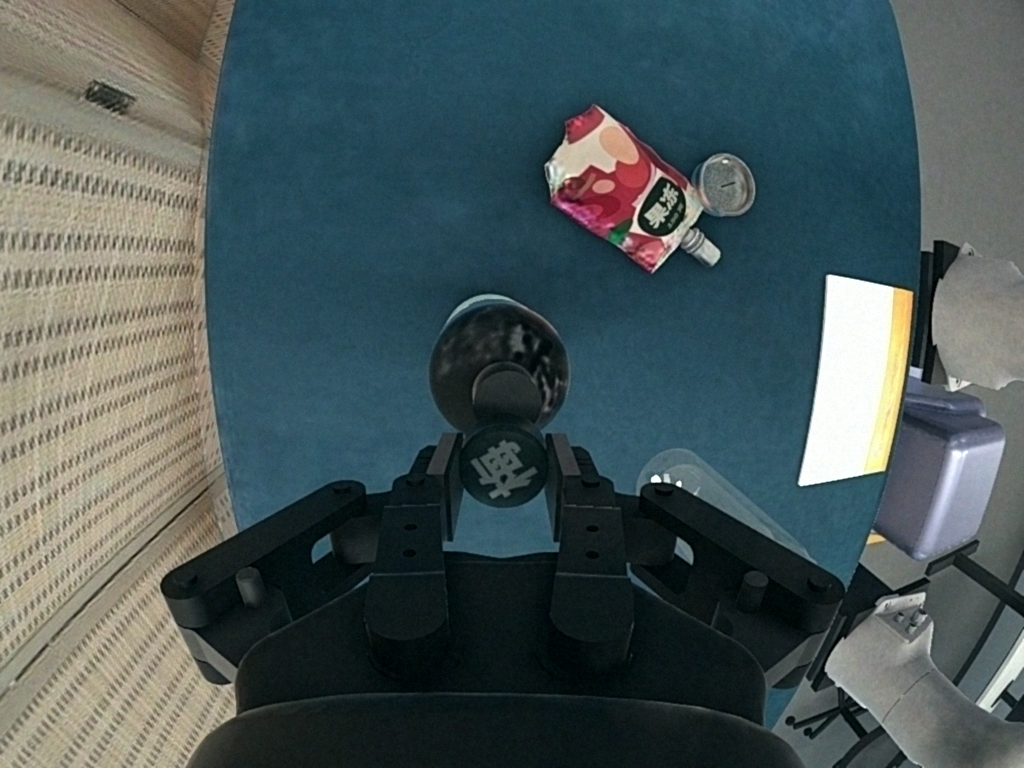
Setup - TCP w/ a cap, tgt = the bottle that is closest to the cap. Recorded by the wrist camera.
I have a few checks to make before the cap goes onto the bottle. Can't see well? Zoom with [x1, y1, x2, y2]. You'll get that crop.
[350, 290, 600, 540]
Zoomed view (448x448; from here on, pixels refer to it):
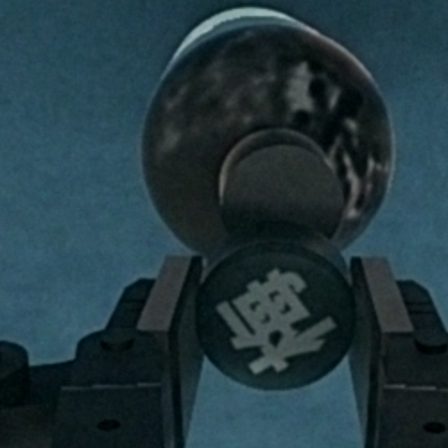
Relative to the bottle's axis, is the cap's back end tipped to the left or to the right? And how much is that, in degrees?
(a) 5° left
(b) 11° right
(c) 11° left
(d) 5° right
a
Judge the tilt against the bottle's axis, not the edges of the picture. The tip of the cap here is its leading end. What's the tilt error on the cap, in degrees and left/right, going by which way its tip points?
5° right
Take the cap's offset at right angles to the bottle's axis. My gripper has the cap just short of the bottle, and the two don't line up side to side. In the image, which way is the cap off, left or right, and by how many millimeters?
Left, 5 mm
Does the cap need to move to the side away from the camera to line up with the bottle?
No
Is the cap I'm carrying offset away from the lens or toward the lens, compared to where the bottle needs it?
It's offset away from the lens.
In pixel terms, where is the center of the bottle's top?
x=282, y=205
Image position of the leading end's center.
x=276, y=291
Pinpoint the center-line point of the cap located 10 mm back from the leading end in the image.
x=275, y=312
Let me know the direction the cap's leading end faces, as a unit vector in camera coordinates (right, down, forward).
[0.00, -0.25, 0.97]
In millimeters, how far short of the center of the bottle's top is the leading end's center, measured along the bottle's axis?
3 mm
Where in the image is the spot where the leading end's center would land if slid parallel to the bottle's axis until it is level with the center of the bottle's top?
x=275, y=285
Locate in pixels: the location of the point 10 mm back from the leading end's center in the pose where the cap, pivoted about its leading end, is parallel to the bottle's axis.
x=280, y=311
